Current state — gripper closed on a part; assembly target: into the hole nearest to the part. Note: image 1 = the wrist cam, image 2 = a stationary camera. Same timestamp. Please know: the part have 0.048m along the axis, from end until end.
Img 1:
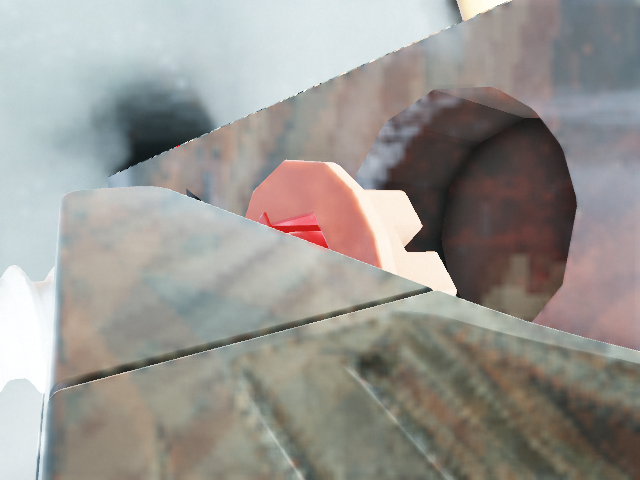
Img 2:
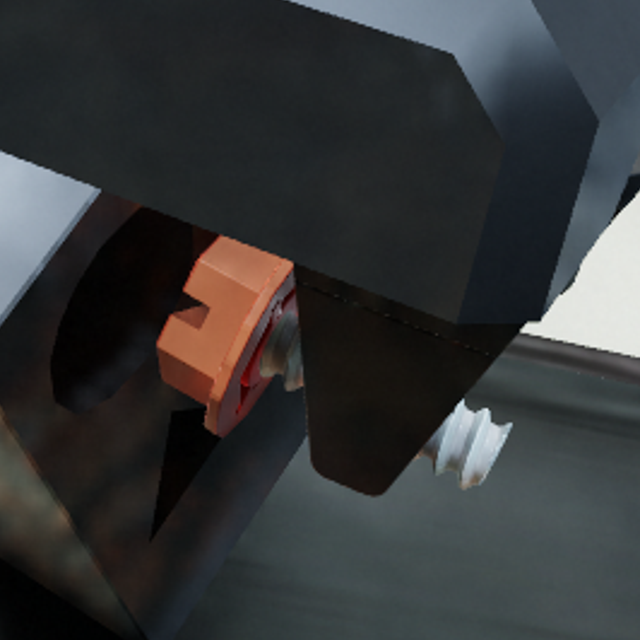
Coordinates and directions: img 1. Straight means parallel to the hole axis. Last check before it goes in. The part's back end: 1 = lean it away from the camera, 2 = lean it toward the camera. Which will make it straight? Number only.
2
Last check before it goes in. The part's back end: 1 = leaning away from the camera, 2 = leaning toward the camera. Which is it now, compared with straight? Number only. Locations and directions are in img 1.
1
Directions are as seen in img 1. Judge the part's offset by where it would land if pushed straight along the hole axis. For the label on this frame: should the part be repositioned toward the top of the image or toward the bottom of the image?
Top
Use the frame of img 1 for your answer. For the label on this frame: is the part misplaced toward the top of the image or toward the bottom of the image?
Bottom
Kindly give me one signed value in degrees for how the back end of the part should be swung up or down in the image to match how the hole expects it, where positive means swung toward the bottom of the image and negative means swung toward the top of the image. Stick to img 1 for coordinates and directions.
-3°
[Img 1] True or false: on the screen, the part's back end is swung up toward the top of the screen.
False
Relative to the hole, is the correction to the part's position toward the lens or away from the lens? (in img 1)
Toward the lens
